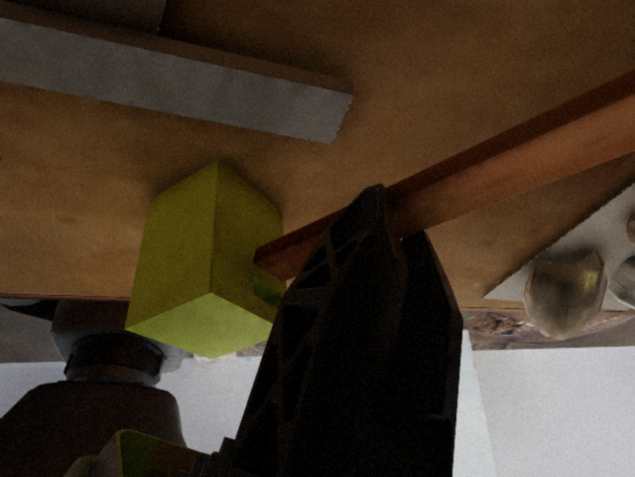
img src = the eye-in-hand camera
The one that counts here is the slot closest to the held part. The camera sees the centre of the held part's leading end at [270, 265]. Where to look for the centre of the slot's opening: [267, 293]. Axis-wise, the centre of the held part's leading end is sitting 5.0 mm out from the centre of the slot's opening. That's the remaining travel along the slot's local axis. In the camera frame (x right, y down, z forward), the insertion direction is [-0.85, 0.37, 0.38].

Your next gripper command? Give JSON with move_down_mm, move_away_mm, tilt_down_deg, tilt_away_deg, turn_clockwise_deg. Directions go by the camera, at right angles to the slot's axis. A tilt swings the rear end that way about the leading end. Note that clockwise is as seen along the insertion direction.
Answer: {"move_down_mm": 9.6, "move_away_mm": -1.2, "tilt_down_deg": -1, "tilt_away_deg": 14, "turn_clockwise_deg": -7}
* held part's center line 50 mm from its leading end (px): [379, 219]
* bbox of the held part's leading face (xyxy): [252, 247, 287, 282]
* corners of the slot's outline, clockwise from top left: [253, 275], [280, 292], [281, 310], [253, 295]
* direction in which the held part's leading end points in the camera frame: [-0.73, 0.32, 0.60]
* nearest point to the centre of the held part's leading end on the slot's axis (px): [278, 289]
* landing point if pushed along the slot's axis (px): [259, 269]
